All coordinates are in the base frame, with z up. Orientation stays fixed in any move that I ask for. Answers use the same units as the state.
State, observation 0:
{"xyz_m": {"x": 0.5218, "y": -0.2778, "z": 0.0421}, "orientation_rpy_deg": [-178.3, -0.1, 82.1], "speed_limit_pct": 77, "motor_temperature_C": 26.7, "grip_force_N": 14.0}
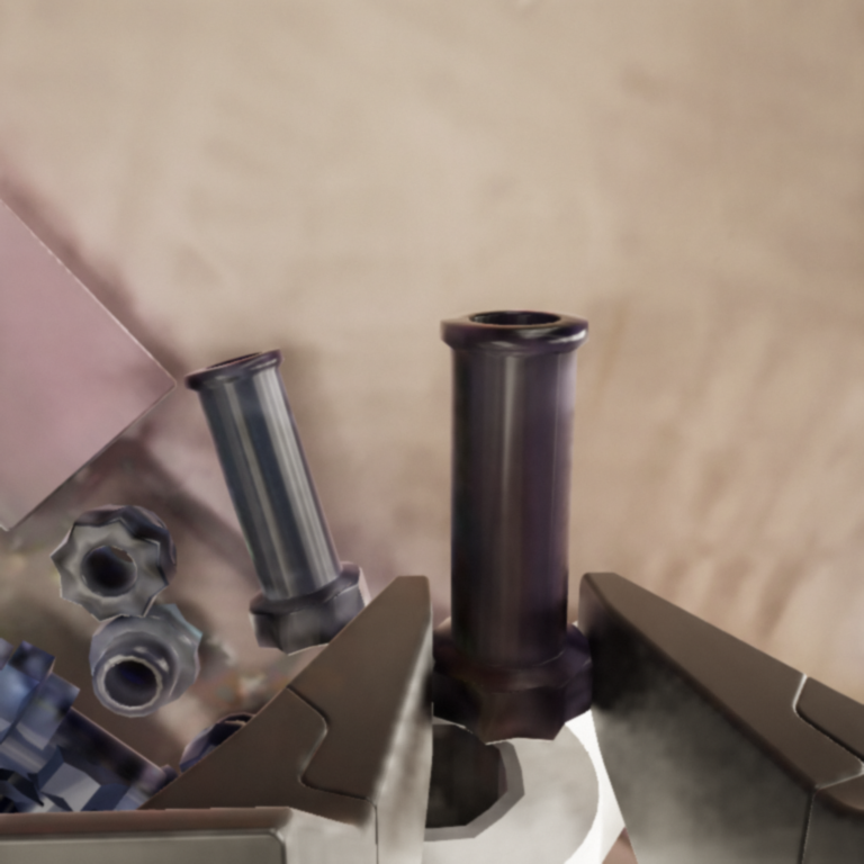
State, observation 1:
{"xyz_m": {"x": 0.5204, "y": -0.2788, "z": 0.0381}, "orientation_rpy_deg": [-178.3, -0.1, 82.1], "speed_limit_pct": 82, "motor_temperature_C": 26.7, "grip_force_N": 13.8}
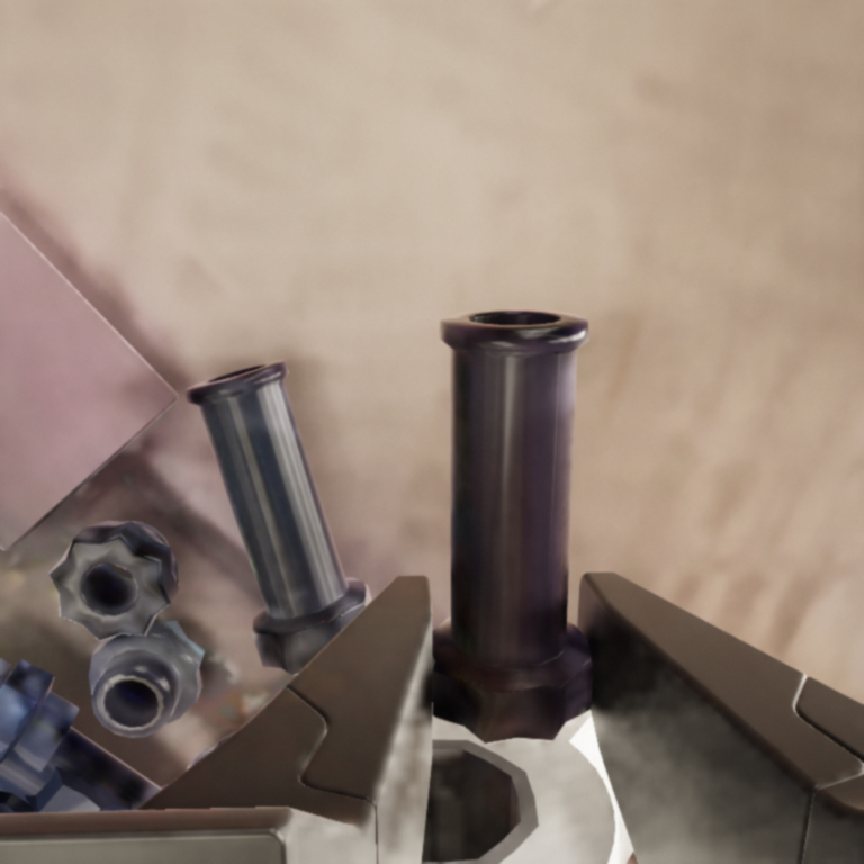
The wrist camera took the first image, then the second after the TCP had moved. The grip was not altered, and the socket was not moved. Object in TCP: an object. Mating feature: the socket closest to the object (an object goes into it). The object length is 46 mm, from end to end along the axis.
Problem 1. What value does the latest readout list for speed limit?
82%
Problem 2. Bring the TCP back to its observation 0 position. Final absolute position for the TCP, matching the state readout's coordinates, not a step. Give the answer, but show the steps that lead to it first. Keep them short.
Now at {"x": 0.5204, "y": -0.2788, "z": 0.0381}
Move by {"x": 0.0014, "y": 0.0010, "z": 0.0040}
x: 0.5204 + 0.0014 = 0.5218
y: -0.2788 + 0.0010 = -0.2778
z: 0.0381 + 0.0040 = 0.0421
=> {"x": 0.5218, "y": -0.2778, "z": 0.0421}
